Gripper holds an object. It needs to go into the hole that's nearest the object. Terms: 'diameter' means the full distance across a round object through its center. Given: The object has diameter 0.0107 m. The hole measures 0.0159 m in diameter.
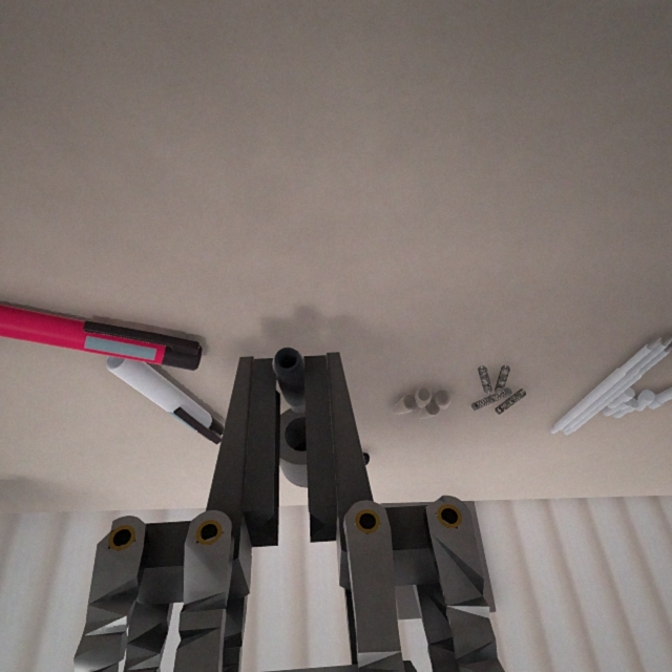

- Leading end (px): x=299, y=403
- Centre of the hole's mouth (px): x=302, y=433
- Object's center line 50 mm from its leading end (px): x=287, y=359
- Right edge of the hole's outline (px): x=320, y=429
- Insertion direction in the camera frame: [0.03, 0.55, 0.84]
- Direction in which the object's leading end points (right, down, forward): [0.01, 0.41, 0.91]
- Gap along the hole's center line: 22.2 mm
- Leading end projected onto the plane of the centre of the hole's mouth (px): x=304, y=425
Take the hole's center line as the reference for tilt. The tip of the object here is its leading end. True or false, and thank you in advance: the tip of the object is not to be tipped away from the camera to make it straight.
True
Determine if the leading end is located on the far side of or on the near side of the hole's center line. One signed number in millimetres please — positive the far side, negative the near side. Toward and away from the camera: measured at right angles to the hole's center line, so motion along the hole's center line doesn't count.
+3.8
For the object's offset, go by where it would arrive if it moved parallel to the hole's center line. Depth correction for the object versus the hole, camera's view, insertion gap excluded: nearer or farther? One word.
nearer
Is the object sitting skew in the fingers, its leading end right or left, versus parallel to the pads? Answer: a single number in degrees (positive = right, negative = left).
+3
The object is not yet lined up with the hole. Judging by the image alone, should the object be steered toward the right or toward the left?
Toward the left
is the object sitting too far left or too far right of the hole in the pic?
too far right
